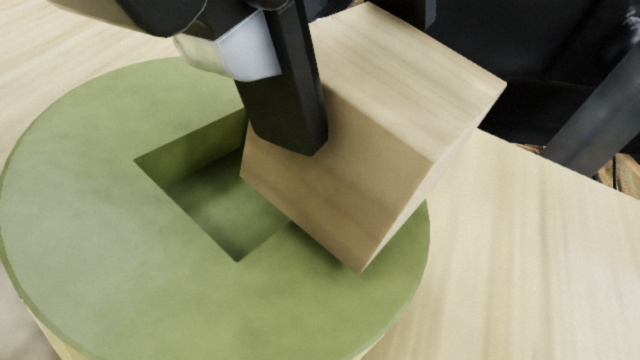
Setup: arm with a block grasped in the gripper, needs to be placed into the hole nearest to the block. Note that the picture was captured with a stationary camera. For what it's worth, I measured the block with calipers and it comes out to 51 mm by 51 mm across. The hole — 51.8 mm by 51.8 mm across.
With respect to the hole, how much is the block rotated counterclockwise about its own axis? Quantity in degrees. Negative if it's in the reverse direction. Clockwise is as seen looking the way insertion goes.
2
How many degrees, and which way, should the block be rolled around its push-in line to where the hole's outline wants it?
2° clockwise.
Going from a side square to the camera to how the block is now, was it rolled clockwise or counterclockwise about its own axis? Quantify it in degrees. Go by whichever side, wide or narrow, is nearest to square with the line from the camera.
clockwise, 18°
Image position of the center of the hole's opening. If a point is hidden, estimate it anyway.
(242, 171)
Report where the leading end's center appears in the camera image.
(340, 185)
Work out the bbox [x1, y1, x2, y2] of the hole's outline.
[131, 106, 340, 263]
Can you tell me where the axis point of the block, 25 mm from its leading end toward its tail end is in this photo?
(363, 134)
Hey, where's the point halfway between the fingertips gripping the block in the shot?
(352, 85)
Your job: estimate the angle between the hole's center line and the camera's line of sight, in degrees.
42°
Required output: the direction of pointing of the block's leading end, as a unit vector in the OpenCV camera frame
[-0.25, 0.65, 0.72]
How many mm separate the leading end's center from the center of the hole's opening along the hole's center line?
5 mm
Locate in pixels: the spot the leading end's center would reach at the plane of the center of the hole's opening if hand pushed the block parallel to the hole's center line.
(336, 194)
